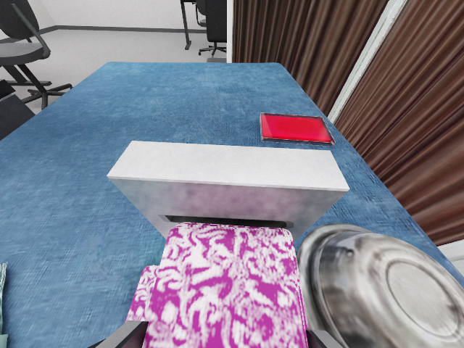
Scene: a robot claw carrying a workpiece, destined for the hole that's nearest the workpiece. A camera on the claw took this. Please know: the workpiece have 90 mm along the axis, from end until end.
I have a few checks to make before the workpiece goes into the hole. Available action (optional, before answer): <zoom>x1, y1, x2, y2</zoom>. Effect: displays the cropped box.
<zoom>90, 78, 360, 348</zoom>
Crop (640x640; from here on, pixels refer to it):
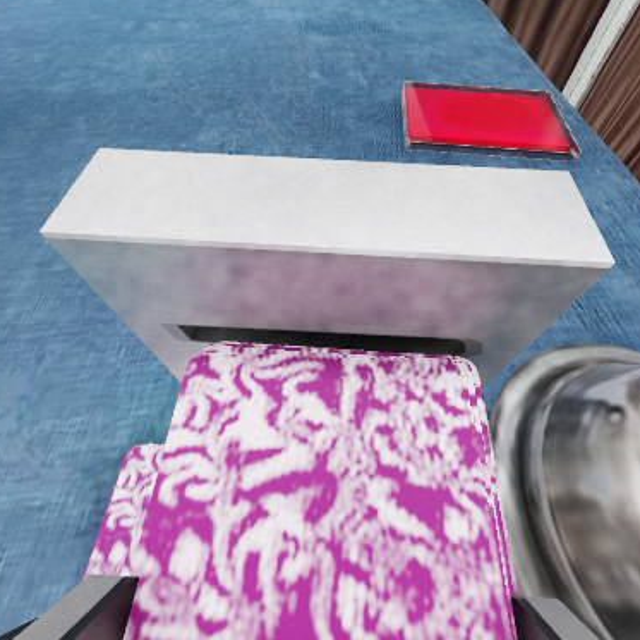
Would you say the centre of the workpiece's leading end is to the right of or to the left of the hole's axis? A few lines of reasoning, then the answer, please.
Leading end at (338, 350), hole at (323, 340)
Gap along the axis ≈ 2.1 mm
Pushed straight in, it lands at (338, 341)
Its miss has a component of 15.0 px to the right
Scale that way ≈ 4.47 px/mm
Offset = 15.0 / 4.47 = 3.4 mm
Answer: Right
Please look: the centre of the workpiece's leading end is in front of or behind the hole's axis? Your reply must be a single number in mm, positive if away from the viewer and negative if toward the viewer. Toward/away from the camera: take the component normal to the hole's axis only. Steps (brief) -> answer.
Leading end at (338, 350), hole at (323, 340)
Gap along the axis ≈ 2.1 mm
Pushed straight in, it lands at (338, 341)
Its miss has a component of 0.2 px toward the viewer
Scale that way ≈ 1.82 px/mm
Offset = 0.2 / 1.82 = 0.1 mm
Answer: -0.1
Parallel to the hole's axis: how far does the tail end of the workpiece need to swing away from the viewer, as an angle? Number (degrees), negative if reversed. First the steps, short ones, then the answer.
If it were straight, the workpiece would be seen about 68° from end-on
It's seen about 70° from end-on
Its tail end leans 70 - 68 = 2° away from the viewer, so its leading end points toward the viewer
Answer: -2
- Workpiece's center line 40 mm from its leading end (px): (326, 607)
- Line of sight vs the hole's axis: 67°
